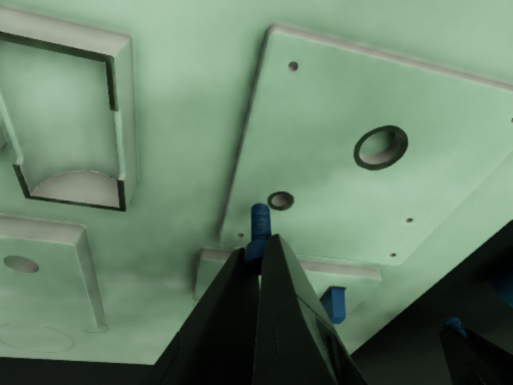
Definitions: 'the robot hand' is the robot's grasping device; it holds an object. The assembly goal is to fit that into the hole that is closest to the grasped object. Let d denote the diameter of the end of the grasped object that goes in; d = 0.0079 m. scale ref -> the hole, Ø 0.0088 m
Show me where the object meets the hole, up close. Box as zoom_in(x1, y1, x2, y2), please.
zoom_in(150, 150, 320, 320)
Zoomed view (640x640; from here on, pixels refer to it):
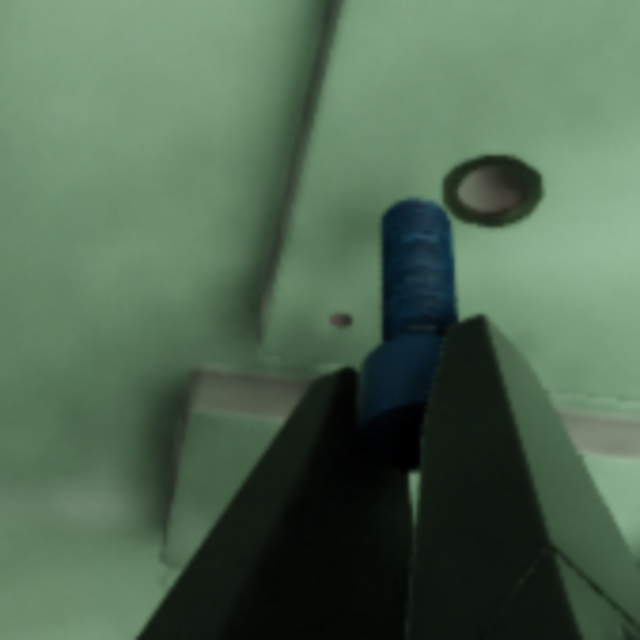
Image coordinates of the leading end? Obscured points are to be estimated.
(416, 223)
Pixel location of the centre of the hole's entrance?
(492, 192)
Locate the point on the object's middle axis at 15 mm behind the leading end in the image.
(419, 330)
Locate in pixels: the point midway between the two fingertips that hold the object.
(426, 359)
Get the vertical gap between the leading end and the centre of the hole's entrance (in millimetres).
13.5
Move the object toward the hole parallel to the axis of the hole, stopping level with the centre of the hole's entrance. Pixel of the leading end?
(412, 142)
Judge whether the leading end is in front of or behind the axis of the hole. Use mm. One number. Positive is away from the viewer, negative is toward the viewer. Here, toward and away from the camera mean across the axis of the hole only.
-9.5
